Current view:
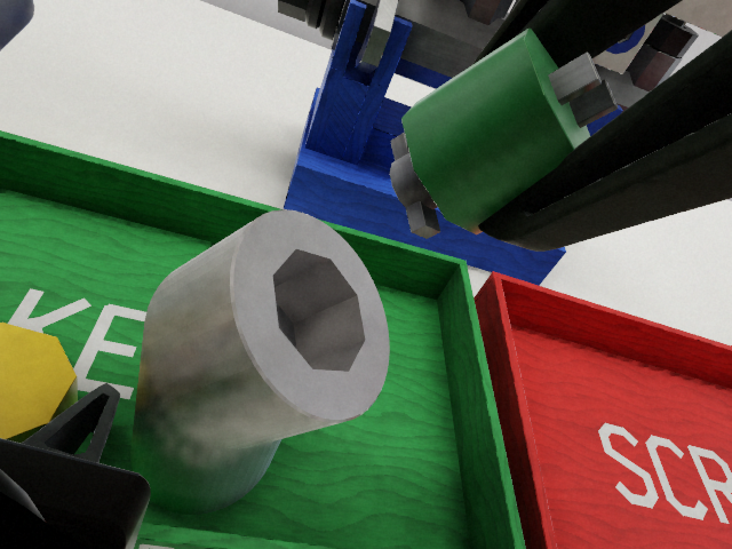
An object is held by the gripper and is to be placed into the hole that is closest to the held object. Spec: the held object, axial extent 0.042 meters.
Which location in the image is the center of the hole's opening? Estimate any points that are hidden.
(322, 309)

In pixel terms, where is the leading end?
(407, 189)

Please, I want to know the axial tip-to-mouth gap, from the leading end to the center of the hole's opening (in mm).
33.3 mm

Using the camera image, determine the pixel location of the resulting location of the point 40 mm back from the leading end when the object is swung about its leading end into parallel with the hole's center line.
(590, 89)

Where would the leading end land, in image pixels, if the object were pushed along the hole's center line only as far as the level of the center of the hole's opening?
(301, 247)

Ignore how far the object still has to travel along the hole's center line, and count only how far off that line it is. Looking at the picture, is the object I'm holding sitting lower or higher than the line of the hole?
higher

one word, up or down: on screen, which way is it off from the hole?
up
